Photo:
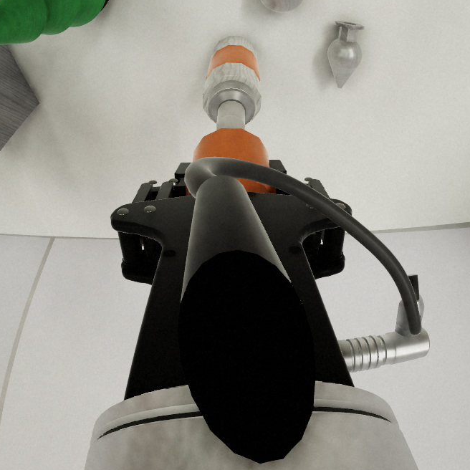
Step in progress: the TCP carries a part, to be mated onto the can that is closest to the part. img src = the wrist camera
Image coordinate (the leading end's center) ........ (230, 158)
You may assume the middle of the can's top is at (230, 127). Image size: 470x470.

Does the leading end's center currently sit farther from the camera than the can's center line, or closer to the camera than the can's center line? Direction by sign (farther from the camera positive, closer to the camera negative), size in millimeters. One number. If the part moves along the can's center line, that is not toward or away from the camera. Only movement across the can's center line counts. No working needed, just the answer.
4.0
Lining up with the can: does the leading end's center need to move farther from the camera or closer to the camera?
Closer
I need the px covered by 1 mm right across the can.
1.6
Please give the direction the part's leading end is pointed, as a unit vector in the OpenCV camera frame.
[-0.10, -0.66, 0.74]
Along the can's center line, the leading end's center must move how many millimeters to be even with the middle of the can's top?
26.6 mm
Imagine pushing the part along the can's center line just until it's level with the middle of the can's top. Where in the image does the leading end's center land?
(231, 133)
